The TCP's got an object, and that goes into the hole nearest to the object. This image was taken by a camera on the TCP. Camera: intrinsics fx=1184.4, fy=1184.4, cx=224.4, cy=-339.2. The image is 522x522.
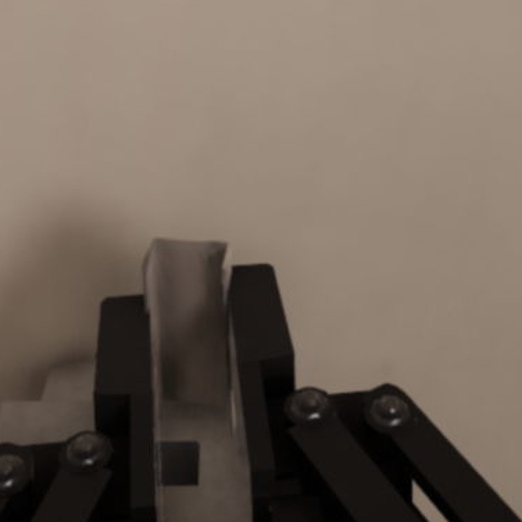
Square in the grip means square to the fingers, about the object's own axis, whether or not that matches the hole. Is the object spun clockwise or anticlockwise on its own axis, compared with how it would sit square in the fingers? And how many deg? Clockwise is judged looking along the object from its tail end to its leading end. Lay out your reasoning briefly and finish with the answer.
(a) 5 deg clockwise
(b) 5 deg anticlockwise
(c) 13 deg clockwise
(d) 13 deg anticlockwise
Across its leading end, its midline runs from [156, 413] to [236, 420]
Square in the fingers, that would run from [155, 421] to [236, 412]
So it's rolled about 13° clockwise
Answer: c
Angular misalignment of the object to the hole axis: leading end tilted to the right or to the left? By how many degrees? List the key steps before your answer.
Leading end at [196, 417]
20 mm back along its center line: [189, 298]
If it were straight, that would be at [189, 312]
The difference has a component of 1.6 px to the right
At about 6.71 px/mm, that's 1.6 / 6.71 = 0.2 mm
Its tail end leans asin(0.2 / 20) = 1° that way, so its leading end points to the left
Answer: 1 deg left
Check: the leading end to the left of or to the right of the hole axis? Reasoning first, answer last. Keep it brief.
Leading end at [196, 417], hole at [156, 463]
Gap along the axis ≈ 8.1 mm
Pushed straight in, it lands at [198, 457]
Its miss has a component of 43.2 px to the right
Scale that way ≈ 6.49 px/mm
Offset = 43.2 / 6.49 = 6.7 mm
Answer: Right
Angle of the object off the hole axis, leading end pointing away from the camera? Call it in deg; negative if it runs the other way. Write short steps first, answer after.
Leading end at [196, 417]
20 mm back along its center line: [189, 298]
If it were straight, that would be at [189, 312]
The difference has a component of 14.9 px further from the camera
At about 5.39 px/mm, that's 14.9 / 5.39 = 2.8 mm
Its tail end leans asin(2.8 / 20) = 8° that way, so its leading end points nearer to the camera
Answer: -8
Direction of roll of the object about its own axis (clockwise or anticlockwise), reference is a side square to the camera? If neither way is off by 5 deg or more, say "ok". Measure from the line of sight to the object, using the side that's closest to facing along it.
Clockwise
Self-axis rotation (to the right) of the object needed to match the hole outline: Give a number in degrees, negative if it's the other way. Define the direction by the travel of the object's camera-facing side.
7
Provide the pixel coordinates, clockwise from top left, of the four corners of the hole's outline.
[115, 442], [200, 440], [198, 485], [110, 487]
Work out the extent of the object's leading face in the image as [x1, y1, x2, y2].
[152, 397, 239, 436]
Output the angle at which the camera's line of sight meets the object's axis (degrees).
49
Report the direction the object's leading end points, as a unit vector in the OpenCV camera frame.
[0.05, 0.99, 0.15]
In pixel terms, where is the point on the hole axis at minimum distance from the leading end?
[152, 423]
